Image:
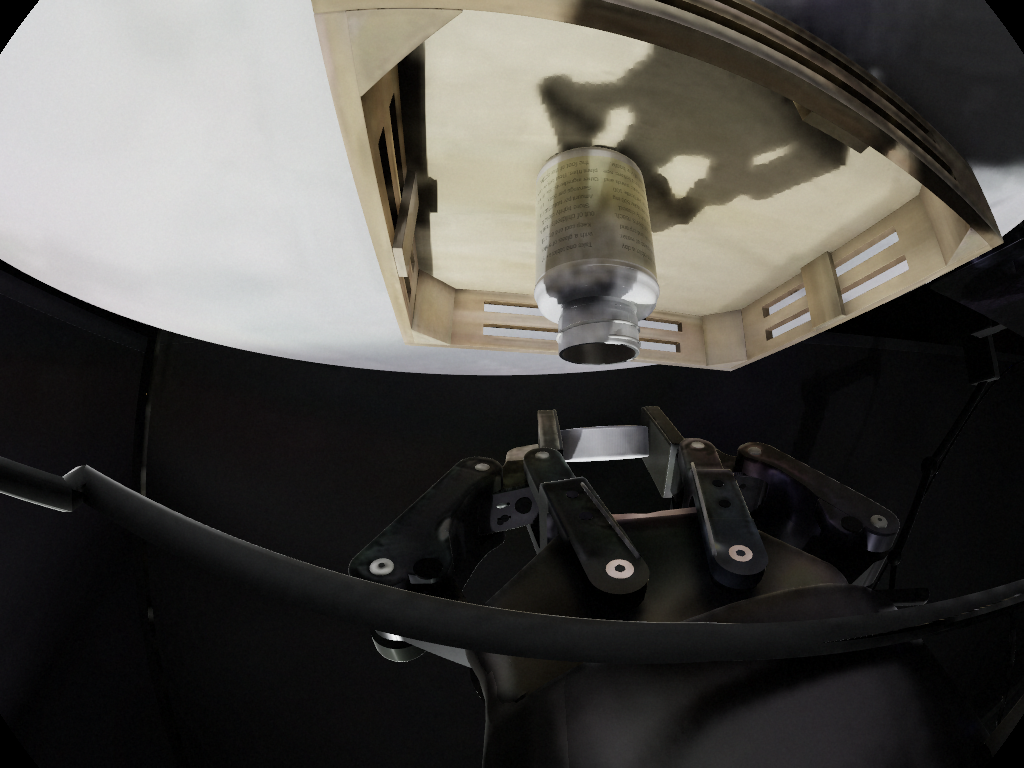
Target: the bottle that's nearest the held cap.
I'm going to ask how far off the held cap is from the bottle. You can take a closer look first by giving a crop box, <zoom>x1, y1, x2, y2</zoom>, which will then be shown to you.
<zoom>500, 310, 720, 530</zoom>
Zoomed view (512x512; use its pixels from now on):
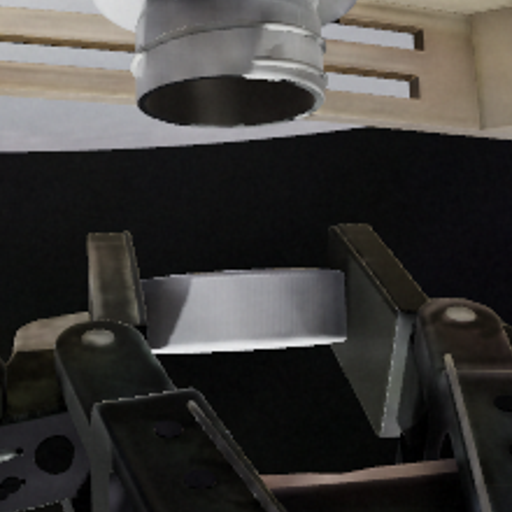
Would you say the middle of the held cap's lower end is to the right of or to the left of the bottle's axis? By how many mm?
0.1 mm left
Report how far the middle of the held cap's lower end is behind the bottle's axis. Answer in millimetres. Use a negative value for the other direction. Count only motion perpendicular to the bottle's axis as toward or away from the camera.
-2.1
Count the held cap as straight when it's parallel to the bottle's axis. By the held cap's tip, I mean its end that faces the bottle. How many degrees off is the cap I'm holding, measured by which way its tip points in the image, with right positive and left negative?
-3°
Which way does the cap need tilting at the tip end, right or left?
Right
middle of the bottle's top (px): (230, 104)
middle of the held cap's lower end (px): (232, 282)
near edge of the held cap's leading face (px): (232, 270)
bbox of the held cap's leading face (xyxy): [117, 268, 346, 293]
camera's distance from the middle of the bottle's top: 18.0 cm
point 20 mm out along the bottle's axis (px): (232, 212)
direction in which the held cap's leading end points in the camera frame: [-0.03, -0.98, 0.21]
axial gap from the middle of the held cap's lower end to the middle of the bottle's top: 32.8 mm
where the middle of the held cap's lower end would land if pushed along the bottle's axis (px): (229, 101)
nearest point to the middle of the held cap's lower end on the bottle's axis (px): (232, 283)
